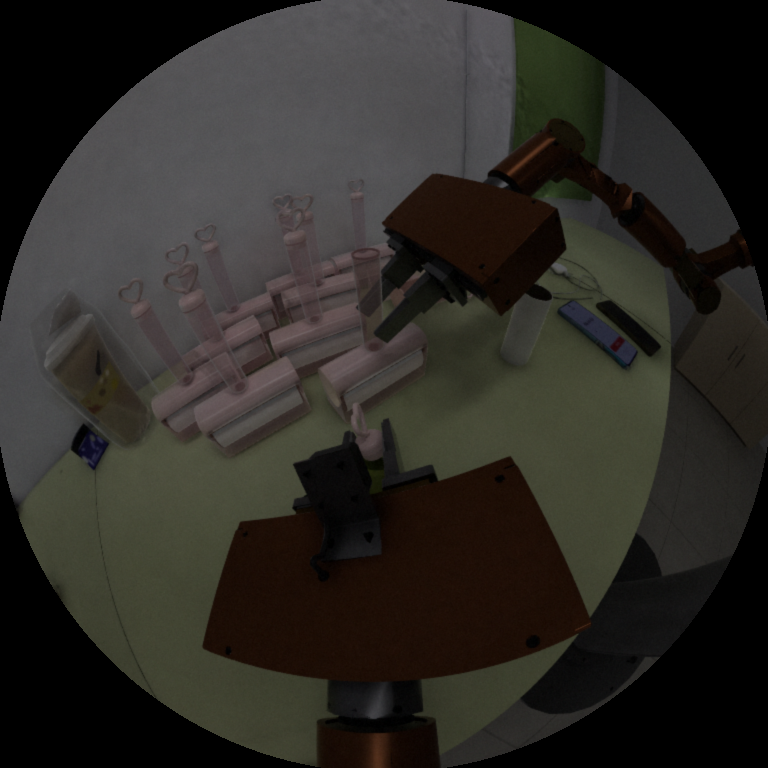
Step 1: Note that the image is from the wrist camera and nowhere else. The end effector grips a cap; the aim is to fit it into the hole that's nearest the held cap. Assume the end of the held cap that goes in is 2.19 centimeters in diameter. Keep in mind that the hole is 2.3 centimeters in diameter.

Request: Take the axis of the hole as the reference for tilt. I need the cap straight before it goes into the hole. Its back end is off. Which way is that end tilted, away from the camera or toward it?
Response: Toward the camera.

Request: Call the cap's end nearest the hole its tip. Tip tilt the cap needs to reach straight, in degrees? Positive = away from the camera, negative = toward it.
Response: -17°

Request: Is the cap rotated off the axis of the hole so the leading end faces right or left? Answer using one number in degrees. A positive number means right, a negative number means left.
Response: 22

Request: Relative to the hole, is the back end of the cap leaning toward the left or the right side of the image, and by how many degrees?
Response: Toward the left side, 22 degrees

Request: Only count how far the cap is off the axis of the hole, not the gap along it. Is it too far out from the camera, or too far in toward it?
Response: Too far in toward the camera, 3.1 mm.

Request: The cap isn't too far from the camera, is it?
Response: No, it isn't.

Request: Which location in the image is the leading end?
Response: x=374, y=451

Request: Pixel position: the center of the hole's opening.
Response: x=376, y=463

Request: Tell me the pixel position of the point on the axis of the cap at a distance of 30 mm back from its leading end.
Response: x=358, y=421

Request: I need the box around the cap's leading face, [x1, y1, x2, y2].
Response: [363, 443, 386, 460]

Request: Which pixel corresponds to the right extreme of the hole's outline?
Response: x=391, y=463

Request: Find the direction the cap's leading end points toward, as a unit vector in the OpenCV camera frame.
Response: [0.35, 0.83, 0.43]

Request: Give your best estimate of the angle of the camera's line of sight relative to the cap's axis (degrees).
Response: 52°

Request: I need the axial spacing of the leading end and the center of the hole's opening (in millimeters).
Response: 11.3 mm

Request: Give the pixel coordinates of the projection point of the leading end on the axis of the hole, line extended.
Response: x=376, y=450

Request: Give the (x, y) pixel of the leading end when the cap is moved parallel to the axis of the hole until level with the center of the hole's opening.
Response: x=374, y=465

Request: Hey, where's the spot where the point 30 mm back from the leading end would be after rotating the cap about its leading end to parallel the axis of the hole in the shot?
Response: x=375, y=413

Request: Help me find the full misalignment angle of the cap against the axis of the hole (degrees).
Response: 27°
